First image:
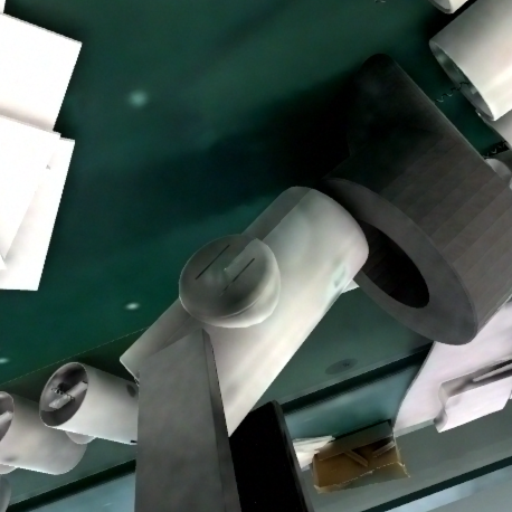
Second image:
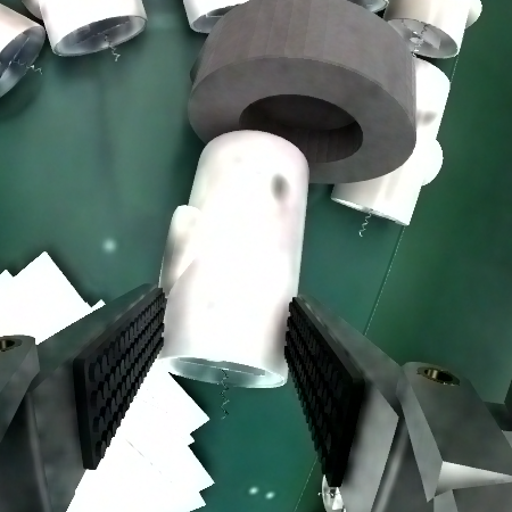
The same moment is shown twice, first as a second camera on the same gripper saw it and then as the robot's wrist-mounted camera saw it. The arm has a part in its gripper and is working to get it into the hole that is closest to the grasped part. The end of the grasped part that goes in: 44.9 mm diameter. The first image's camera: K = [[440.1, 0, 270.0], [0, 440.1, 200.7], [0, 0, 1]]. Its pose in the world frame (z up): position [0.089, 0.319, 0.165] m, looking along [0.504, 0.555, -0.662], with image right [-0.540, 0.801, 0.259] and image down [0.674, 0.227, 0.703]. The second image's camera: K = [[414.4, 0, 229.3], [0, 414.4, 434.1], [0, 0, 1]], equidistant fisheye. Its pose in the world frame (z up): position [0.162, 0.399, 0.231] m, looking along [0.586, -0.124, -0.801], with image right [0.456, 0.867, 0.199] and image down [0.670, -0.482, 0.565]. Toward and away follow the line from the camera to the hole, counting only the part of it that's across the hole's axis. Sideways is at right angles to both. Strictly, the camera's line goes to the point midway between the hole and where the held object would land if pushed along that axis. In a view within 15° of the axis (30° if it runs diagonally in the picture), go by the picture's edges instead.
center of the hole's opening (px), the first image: [381, 263]
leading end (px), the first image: [325, 223]
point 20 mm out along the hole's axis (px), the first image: [346, 295]
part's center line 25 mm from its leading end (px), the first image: [289, 265]
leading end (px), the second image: [255, 163]
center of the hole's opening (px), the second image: [300, 132]
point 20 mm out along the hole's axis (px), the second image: [294, 175]
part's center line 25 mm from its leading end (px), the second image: [247, 209]
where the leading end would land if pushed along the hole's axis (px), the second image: [256, 154]
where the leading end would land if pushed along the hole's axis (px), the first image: [333, 217]

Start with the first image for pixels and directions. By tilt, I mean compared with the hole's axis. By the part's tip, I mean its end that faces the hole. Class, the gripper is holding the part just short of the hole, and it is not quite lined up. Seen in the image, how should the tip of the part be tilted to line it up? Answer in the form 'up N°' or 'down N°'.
down 8°

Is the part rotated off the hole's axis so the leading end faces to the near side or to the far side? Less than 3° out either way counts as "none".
far side

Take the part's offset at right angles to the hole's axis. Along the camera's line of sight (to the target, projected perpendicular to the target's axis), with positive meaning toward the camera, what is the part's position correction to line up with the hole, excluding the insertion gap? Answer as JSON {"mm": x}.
{"mm": 5.5}

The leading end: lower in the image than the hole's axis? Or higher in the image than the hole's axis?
higher
